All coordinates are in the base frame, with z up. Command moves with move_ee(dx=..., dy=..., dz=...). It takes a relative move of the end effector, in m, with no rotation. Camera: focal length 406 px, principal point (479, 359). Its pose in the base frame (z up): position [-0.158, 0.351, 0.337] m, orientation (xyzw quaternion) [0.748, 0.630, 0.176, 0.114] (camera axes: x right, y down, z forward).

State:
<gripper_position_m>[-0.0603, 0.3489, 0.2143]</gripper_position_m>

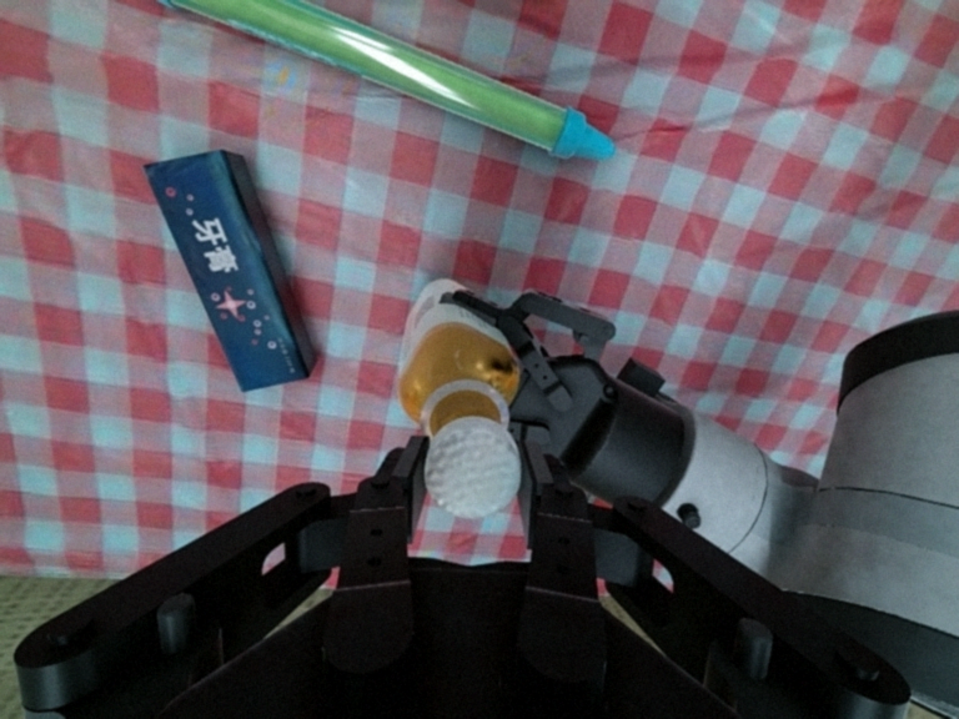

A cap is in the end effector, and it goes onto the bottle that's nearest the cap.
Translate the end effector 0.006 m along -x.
move_ee(dx=-0.0060, dy=0.0000, dz=0.0000)

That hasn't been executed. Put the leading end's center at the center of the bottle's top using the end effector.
move_ee(dx=0.0034, dy=-0.0007, dz=-0.0232)
